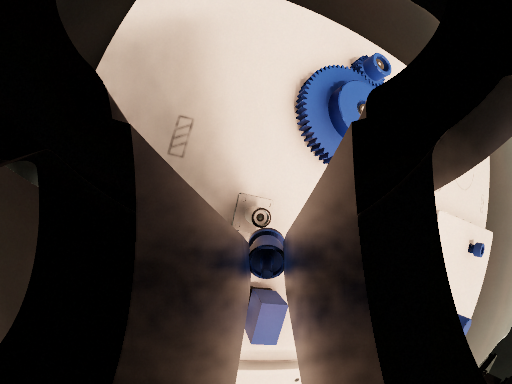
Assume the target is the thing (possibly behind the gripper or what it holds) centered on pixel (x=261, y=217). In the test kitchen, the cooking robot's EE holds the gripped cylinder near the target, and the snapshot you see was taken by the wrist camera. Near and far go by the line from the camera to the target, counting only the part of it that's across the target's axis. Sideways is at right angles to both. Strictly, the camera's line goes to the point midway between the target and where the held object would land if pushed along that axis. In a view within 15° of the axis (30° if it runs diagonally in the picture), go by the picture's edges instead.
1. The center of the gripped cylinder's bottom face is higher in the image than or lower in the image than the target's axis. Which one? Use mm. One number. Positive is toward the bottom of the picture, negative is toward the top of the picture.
8.3

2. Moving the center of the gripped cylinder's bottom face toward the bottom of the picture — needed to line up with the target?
no

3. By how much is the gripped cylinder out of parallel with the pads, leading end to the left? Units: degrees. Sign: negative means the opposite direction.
0.2

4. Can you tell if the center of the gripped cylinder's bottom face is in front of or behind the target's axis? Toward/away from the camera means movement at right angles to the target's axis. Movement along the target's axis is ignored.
behind

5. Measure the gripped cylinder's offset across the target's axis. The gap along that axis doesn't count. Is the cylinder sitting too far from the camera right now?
Yes

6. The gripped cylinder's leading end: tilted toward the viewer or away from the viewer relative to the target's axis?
away

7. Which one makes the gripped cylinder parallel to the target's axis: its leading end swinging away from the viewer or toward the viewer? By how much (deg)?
7.5° toward

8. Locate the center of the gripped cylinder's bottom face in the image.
(266,244)

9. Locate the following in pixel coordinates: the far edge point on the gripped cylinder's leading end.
(281,253)

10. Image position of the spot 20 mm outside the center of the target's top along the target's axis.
(277,224)

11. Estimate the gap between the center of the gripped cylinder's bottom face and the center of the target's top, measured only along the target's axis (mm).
5.2

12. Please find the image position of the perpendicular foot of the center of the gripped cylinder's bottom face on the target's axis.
(265,219)

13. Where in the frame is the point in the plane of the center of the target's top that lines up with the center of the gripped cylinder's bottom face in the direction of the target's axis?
(263,241)
